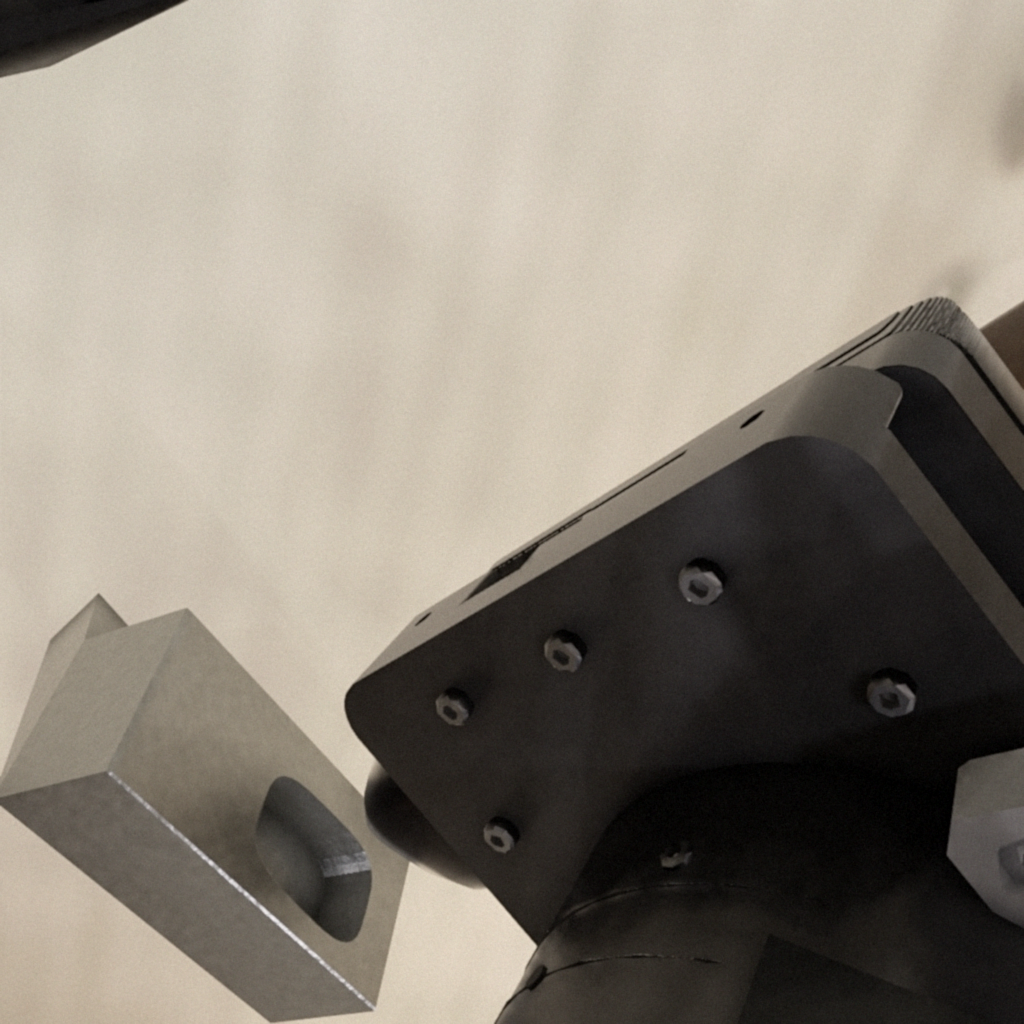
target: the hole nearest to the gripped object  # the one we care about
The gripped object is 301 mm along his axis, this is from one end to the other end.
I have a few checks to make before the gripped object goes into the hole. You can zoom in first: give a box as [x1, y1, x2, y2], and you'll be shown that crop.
[140, 640, 460, 960]
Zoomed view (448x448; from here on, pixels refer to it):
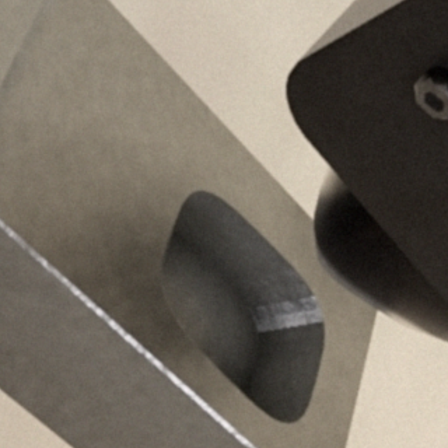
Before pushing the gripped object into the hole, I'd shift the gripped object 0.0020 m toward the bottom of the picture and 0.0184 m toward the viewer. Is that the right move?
No. Swing the gripped object's back end 12 deg toward the bottom of the picture and 17 deg away from the viewer, pivoting on its leading end. Then make that move, and guide it straight in.
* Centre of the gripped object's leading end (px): (379, 268)
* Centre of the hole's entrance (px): (248, 305)
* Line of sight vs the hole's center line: 53 deg
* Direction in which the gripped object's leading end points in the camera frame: [-0.66, 0.50, 0.57]
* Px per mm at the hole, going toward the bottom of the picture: 6.5
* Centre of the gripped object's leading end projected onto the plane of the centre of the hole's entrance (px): (311, 281)
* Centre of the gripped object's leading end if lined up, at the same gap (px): (319, 292)
